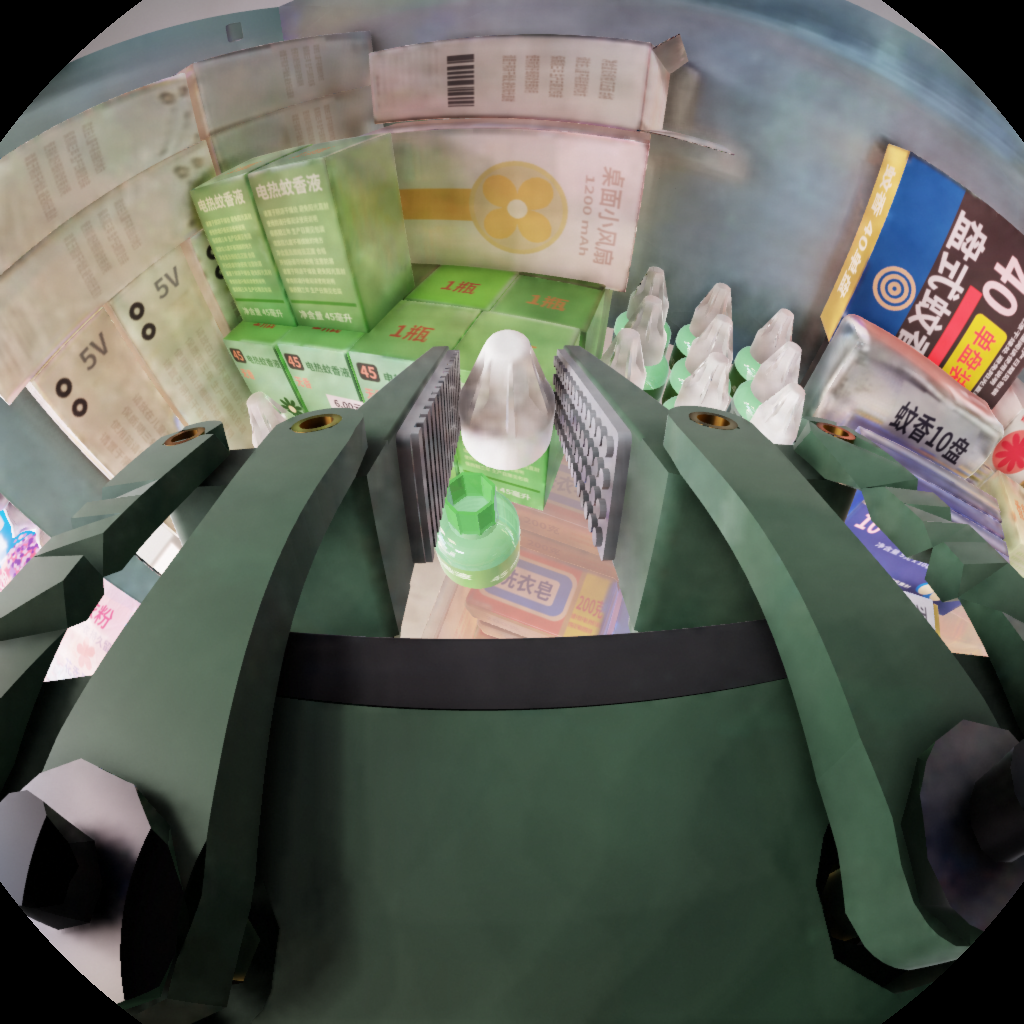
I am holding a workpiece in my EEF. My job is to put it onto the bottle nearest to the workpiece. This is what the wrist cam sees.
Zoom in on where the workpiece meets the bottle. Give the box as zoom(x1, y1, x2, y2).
zoom(290, 130, 740, 580)
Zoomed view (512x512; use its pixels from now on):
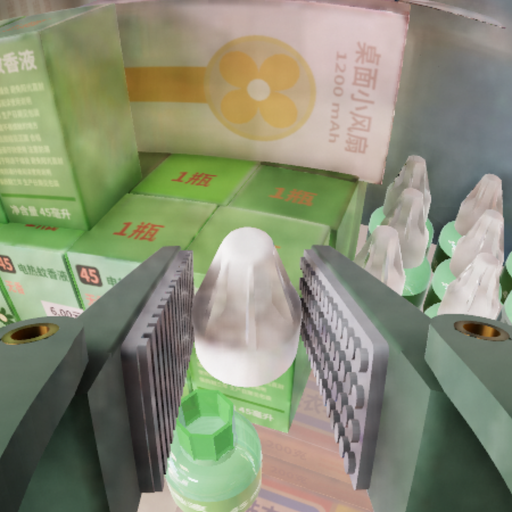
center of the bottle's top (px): (204,412)
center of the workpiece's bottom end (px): (246,340)
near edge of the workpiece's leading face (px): (252,387)
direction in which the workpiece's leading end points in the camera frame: [-0.02, 0.32, 0.95]
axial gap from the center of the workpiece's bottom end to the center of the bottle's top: 45 mm
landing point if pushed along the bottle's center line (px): (249,431)
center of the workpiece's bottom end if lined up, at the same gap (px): (189,320)
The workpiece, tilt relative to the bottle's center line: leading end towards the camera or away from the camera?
away
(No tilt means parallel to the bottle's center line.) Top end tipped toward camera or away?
toward
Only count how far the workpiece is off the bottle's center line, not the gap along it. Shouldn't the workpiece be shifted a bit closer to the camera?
No
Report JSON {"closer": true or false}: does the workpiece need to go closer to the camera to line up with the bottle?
{"closer": false}
